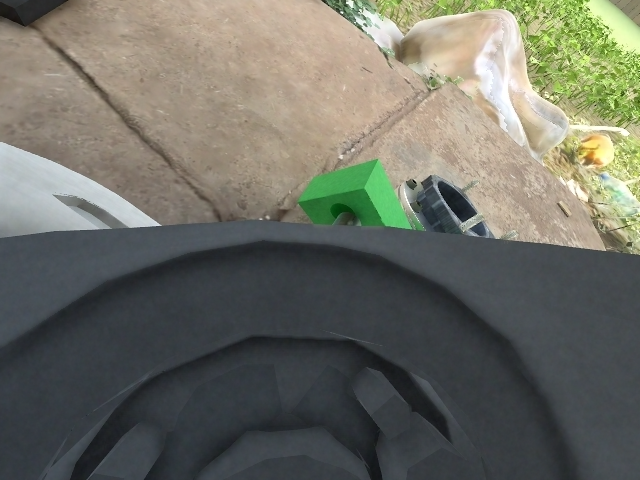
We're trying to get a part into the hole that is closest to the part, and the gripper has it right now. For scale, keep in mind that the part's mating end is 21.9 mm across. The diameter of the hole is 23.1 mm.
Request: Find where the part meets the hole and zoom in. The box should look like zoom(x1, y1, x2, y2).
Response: zoom(290, 170, 390, 270)
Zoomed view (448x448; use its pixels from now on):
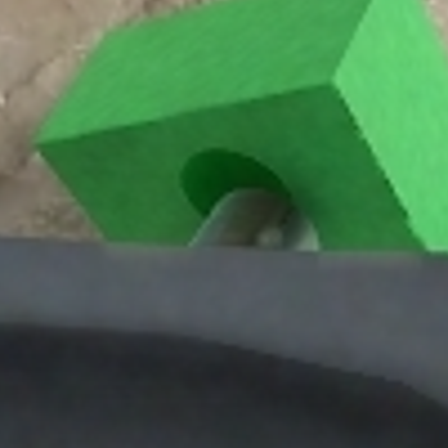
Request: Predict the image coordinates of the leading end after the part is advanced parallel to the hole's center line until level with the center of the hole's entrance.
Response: (271, 222)
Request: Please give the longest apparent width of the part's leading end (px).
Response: 115
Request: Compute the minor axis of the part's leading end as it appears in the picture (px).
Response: 82
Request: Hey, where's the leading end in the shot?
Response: (266, 234)
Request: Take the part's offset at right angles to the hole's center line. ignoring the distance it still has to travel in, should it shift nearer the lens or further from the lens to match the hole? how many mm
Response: nearer the lens, 2.7 mm
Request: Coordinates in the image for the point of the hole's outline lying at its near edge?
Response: (253, 158)
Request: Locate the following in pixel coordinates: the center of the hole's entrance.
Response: (236, 195)
